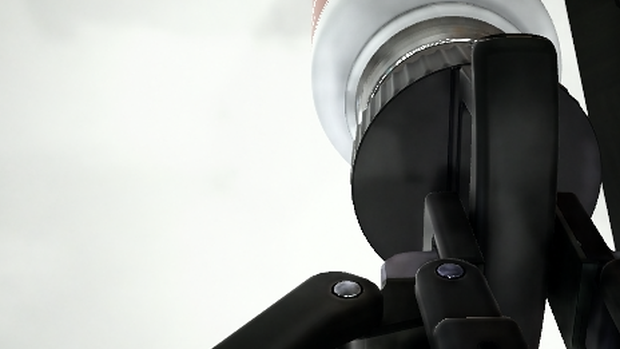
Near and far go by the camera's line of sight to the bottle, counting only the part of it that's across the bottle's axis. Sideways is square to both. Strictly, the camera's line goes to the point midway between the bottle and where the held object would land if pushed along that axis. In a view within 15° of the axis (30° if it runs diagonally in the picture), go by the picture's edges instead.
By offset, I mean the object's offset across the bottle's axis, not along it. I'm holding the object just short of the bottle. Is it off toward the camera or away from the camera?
It's off away from the camera.

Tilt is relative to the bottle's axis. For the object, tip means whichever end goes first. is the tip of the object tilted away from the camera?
yes
